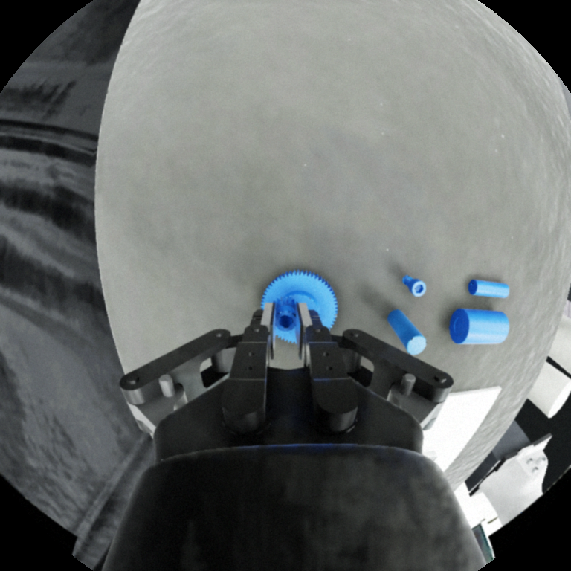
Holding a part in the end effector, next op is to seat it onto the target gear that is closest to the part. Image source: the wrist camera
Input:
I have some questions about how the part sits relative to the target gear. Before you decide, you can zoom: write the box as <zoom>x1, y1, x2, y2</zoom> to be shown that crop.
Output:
<zoom>220, 260, 350, 390</zoom>
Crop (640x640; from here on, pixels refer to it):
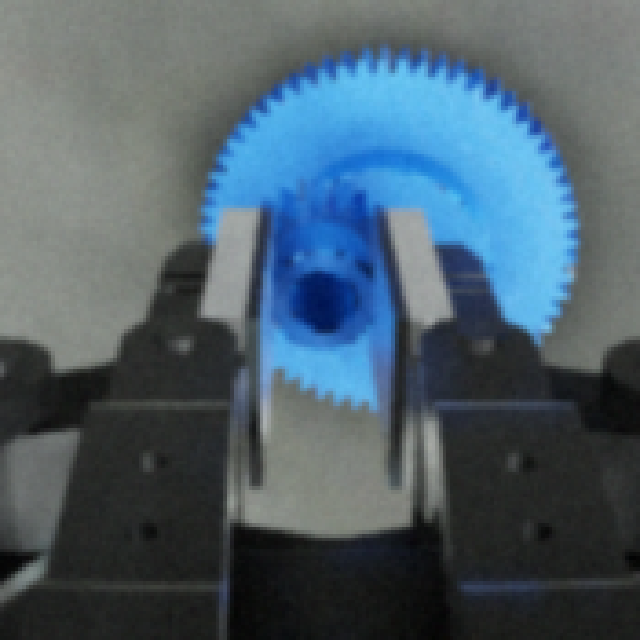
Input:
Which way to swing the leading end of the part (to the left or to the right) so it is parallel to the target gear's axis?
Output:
Right
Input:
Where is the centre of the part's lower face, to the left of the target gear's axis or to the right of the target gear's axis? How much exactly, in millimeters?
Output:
10.5 mm left
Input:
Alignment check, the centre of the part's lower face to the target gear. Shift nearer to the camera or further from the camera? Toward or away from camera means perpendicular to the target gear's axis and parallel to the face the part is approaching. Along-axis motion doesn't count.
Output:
Further
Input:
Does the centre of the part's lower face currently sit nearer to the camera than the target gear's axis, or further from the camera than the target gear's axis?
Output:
Nearer
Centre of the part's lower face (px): (319, 243)
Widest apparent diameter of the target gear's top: 213 px
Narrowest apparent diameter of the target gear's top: 195 px
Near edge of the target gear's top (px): (405, 171)
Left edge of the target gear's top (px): (279, 250)
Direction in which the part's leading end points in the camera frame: [-0.03, -0.29, 0.96]
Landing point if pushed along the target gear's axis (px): (321, 237)
